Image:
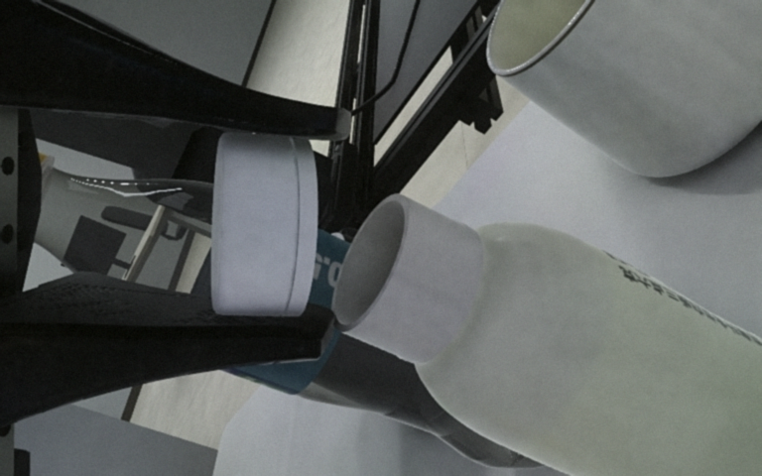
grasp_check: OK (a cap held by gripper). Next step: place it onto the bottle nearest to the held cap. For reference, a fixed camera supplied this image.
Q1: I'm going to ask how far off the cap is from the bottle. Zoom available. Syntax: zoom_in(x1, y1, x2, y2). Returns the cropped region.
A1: zoom_in(160, 10, 520, 370)
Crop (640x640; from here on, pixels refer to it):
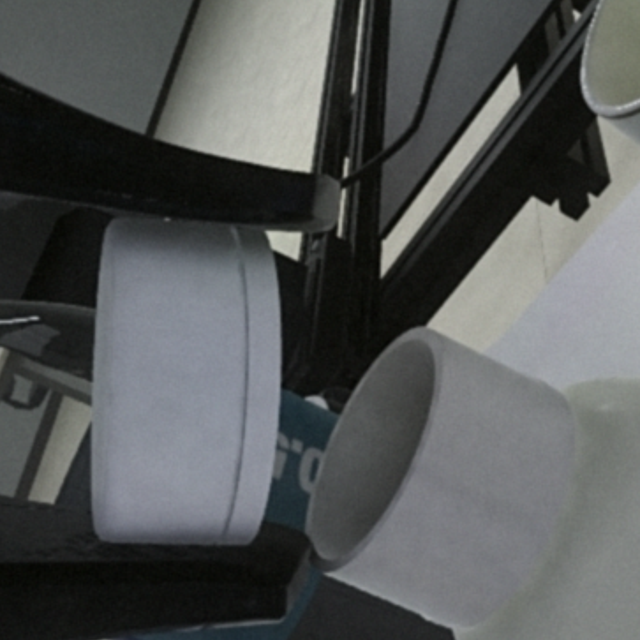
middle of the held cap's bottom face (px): (247, 385)
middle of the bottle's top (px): (369, 447)
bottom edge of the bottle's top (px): (313, 570)
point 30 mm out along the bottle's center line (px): (148, 346)
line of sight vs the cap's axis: 80°
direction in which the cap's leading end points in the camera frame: [0.95, 0.04, 0.30]

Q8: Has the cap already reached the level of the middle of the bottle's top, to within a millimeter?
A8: no
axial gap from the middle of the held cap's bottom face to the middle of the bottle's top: 16.8 mm
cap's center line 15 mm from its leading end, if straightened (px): (134, 333)
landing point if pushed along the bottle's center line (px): (365, 439)

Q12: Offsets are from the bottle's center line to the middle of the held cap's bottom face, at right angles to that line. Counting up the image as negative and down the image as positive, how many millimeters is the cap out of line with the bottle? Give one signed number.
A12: -0.7 mm

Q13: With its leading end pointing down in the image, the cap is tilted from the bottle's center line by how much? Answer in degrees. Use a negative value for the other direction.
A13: -22

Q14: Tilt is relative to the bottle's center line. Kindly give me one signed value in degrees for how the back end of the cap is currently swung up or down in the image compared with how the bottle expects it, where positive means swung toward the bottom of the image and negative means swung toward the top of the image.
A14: +22°

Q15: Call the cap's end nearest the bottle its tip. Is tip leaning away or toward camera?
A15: toward

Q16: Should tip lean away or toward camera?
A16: away

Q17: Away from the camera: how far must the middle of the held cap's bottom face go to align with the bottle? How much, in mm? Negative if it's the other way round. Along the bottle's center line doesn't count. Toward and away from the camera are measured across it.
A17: -2.6

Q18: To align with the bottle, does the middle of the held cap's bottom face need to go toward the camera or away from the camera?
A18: toward
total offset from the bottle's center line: 2.7 mm
